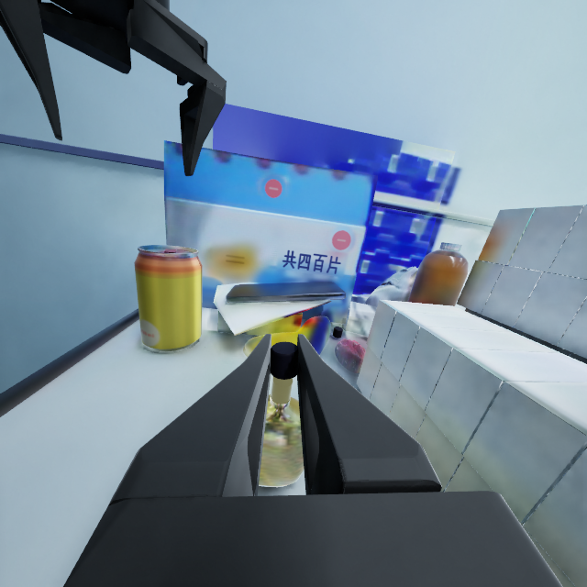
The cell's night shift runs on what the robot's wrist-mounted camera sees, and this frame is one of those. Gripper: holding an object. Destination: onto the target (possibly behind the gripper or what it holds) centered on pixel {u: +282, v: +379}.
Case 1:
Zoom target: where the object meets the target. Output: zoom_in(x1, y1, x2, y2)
zoom_in(250, 330, 350, 430)
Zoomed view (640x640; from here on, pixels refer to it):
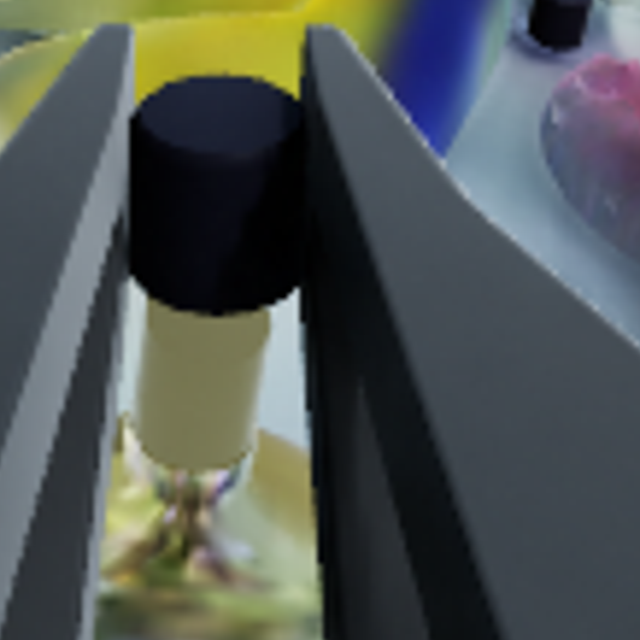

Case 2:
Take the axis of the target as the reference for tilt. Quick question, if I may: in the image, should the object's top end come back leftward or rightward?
It should come back 6° rightward.

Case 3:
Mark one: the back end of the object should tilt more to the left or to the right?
right

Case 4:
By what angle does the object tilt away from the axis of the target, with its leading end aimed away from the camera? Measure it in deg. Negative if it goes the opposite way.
-4

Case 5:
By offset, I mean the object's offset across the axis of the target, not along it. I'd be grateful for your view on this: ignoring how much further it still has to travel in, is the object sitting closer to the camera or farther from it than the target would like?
closer
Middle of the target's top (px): (208, 317)
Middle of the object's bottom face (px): (218, 264)
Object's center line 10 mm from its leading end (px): (220, 155)
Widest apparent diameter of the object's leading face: 183 px
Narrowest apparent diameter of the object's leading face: 109 px
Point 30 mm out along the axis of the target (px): (252, 18)
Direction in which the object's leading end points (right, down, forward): [-0.03, 0.97, 0.23]
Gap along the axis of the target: 9.7 mm
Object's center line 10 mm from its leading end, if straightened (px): (233, 161)
